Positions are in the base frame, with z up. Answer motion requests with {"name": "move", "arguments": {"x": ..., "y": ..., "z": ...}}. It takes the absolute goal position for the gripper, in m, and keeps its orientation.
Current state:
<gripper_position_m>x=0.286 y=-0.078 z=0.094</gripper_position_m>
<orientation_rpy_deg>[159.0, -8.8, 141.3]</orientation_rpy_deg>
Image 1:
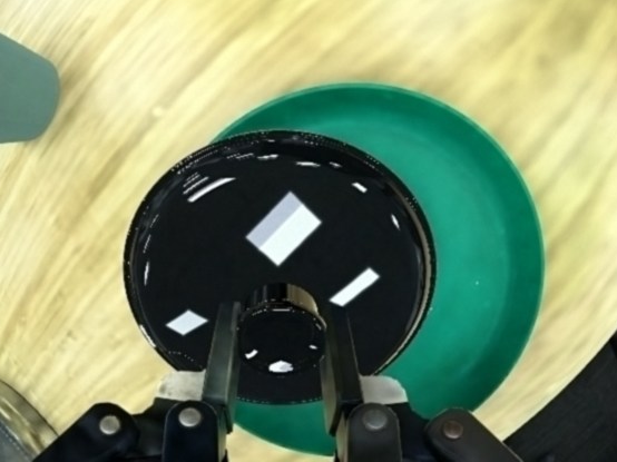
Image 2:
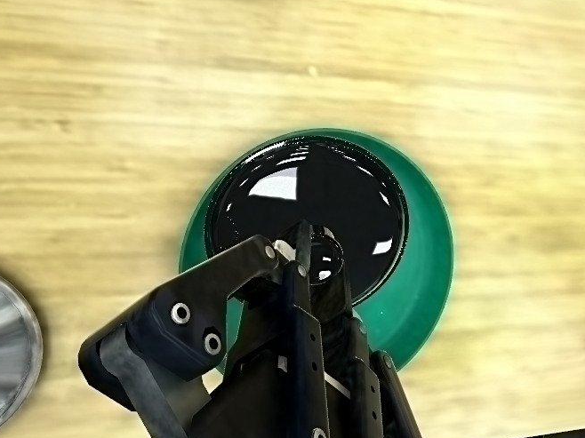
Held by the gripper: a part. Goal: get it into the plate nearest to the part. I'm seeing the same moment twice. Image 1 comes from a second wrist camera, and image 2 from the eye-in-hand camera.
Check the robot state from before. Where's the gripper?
x=0.286 y=-0.078 z=0.094
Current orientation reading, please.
[159.0, -8.8, 141.3]
